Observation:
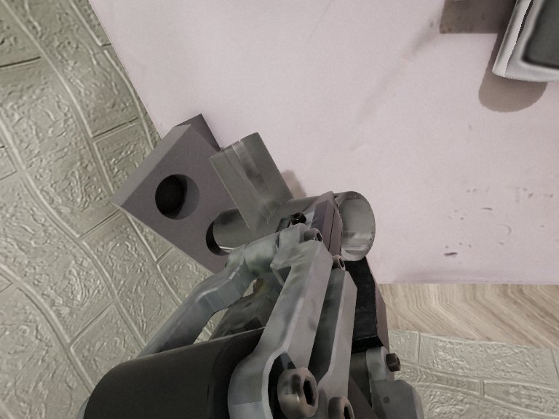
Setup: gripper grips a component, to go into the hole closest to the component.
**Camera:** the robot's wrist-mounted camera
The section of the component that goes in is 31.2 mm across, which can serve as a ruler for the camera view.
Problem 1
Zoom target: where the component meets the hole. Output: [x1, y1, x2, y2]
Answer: [180, 170, 330, 320]
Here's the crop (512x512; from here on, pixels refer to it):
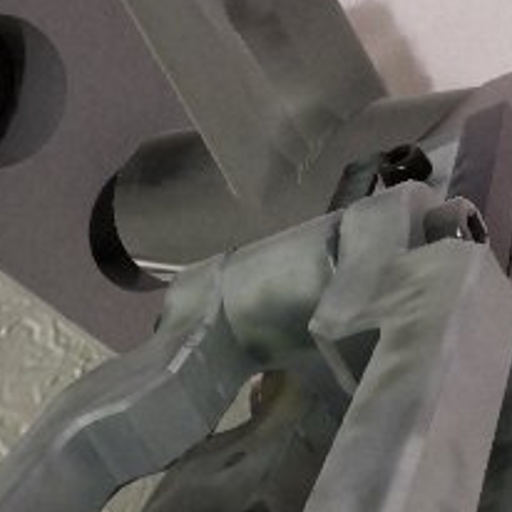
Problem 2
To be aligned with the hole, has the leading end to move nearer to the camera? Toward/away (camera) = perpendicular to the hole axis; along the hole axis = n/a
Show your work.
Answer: Leading end at (181, 205), hole at (152, 224)
Gap along the axis ≈ 32.1 mm
Pushed straight in, it lands at (106, 180)
Its miss has a component of 58.4 px nearer to the camera
Scale that way ≈ 3.74 px/mm
Offset = 58.4 / 3.74 = 15.6 mm
=> no
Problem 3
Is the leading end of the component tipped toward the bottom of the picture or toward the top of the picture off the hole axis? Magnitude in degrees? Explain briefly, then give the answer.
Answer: Leading end at (181, 205)
30 mm back along its center line: (265, 202)
If it were straight, that would be at (267, 234)
The difference has a component of 29.4 px toward the top of the picture
At about 5.45 px/mm, that's 29.4 / 5.45 = 5.4 mm
Its rear end leans asin(5.4 / 30) = 10° that way, so its leading end points toward the bottom of the picture
=> 10 degrees down
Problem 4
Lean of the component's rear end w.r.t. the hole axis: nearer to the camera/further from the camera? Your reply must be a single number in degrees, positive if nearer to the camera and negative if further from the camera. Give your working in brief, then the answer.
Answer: Leading end at (181, 205)
30 mm back along its center line: (265, 202)
If it were straight, that would be at (267, 234)
The difference has a component of 11.3 px nearer to the camera
At about 4.28 px/mm, that's 11.3 / 4.28 = 2.6 mm
Its rear end leans asin(2.6 / 30) = 5° that way, so its leading end points further from the camera
=> +5
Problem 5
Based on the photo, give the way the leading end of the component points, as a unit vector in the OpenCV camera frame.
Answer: [-0.62, 0.07, 0.78]
